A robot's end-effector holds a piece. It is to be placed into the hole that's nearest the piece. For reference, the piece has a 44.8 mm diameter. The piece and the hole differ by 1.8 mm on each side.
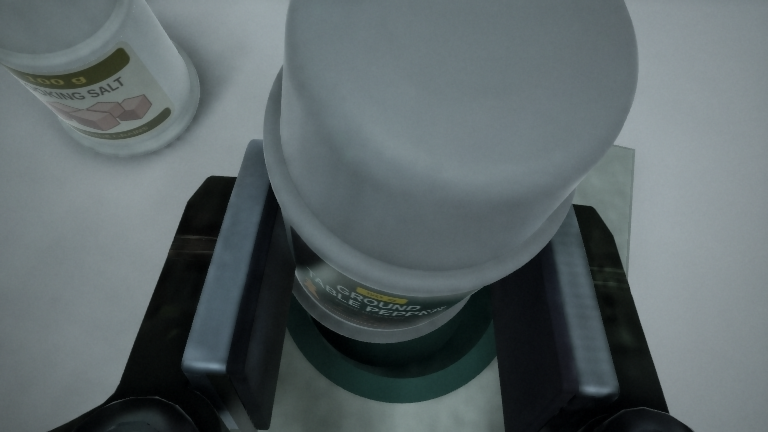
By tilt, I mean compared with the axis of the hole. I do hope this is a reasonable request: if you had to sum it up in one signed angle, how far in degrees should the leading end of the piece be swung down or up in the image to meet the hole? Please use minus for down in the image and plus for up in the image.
+5.0°

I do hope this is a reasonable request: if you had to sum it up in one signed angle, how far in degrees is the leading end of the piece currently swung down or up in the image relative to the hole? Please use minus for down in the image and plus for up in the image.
-5.0°

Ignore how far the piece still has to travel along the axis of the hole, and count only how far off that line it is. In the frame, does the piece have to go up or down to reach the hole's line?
It has to go down in the frame.

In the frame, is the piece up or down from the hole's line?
It's up from the line in the frame.

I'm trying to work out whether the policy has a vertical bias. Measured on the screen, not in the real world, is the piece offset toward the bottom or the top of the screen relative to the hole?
Top

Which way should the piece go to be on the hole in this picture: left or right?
right

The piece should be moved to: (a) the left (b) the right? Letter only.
b

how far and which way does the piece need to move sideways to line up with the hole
6 mm right
